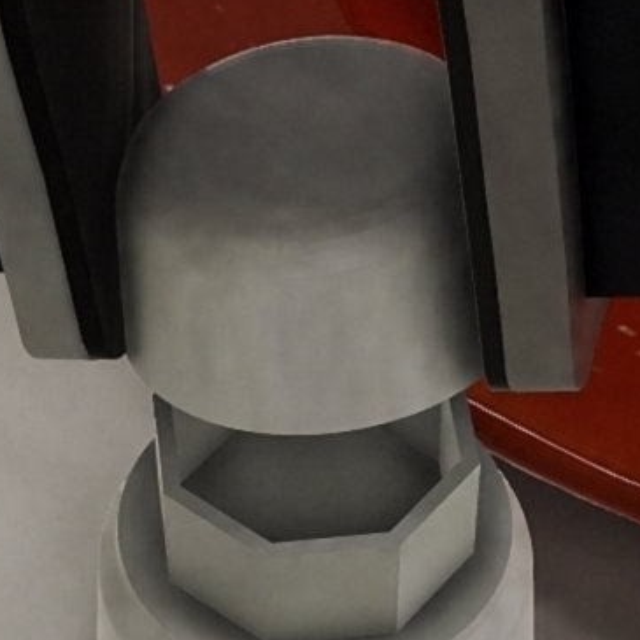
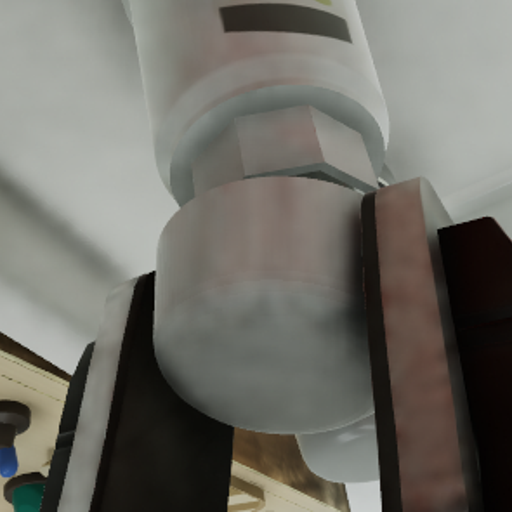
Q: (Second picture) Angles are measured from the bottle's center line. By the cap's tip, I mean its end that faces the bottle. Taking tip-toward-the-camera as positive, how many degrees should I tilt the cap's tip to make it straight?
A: 4 degrees
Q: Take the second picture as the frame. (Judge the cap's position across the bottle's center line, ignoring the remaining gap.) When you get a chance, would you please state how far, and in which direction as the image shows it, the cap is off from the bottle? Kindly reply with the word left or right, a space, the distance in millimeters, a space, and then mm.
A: left 2.0 mm
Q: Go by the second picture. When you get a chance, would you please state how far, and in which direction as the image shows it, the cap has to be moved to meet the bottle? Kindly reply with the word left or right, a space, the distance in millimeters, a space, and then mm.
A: right 2.0 mm
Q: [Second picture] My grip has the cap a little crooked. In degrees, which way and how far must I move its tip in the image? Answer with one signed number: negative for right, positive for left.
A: 11°
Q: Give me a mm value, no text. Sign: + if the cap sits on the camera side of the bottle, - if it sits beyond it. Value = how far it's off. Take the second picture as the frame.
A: 4.7
